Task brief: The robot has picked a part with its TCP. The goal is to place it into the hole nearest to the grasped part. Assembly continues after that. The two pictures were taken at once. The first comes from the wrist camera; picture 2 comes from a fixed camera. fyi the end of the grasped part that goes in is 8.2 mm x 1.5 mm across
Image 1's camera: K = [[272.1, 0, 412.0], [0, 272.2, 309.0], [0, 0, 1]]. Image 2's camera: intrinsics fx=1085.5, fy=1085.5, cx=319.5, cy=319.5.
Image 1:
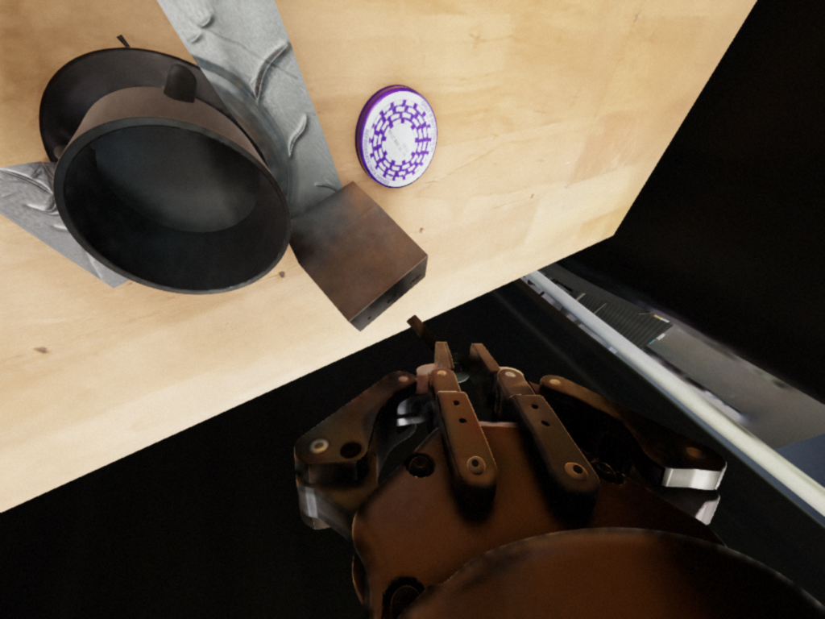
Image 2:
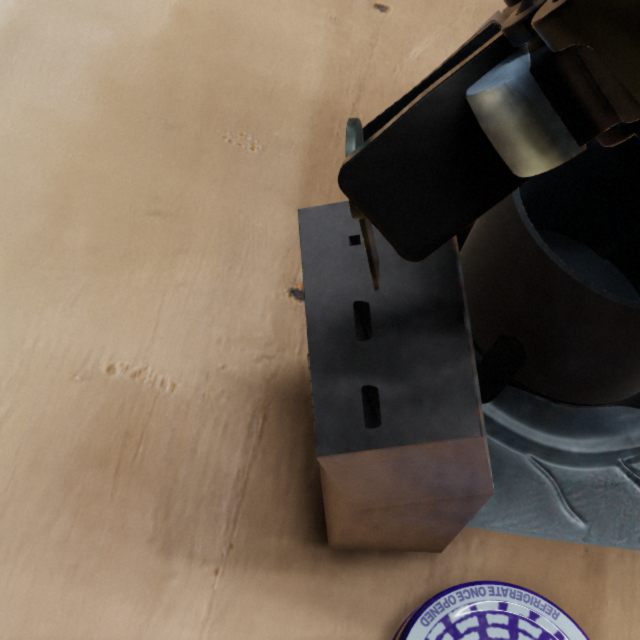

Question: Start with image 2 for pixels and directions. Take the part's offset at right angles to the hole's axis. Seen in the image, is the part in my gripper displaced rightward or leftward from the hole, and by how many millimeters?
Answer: Rightward, 6.7 mm
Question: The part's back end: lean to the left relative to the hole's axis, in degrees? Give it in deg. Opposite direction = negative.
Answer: -4
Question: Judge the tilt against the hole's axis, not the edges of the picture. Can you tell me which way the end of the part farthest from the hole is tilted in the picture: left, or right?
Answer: Right
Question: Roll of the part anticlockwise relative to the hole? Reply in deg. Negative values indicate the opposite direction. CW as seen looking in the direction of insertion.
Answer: -6
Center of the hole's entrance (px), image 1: (393, 298)
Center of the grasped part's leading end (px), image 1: (410, 317)
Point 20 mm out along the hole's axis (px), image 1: (411, 318)
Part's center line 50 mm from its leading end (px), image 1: (462, 374)
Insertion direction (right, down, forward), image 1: [-0.67, -0.72, 0.18]
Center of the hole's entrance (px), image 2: (362, 320)
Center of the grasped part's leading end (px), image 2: (377, 276)
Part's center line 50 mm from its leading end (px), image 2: (354, 153)
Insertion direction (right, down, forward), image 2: [0.20, 0.39, 0.90]
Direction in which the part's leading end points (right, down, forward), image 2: [0.13, 0.40, 0.91]
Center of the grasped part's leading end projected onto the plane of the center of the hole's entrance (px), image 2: (389, 312)
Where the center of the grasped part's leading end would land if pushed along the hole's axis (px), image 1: (391, 296)
